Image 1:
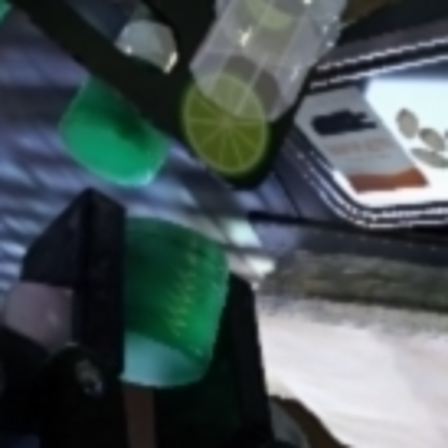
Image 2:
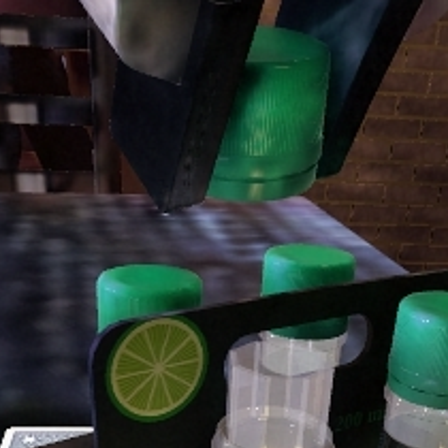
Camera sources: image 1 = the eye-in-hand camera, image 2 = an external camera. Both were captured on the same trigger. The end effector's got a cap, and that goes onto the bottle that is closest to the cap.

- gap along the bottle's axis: 33.4 mm
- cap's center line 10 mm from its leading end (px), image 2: (247, 113)
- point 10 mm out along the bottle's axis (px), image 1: (218, 126)
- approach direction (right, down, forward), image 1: [0.41, -0.76, 0.50]
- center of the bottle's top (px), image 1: (240, 85)
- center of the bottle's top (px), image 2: (280, 359)
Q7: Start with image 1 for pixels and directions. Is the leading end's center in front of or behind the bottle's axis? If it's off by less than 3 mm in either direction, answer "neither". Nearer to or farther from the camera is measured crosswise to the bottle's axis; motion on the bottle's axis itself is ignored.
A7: behind
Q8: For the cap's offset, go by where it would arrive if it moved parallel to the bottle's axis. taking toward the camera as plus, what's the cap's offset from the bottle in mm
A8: -9.8 mm
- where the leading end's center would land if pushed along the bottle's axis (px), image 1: (232, 113)
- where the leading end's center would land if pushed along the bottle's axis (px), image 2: (234, 349)
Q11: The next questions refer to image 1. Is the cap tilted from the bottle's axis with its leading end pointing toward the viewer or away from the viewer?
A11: away
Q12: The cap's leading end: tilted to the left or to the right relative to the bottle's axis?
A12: left
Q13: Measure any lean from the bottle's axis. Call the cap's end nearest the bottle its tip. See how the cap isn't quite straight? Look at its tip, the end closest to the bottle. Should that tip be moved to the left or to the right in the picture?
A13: Right
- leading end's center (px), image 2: (244, 172)
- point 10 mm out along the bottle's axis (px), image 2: (285, 309)
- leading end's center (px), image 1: (160, 254)
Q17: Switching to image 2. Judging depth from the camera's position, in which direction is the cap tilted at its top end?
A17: Toward the camera's position
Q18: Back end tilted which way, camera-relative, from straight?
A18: Toward the camera.
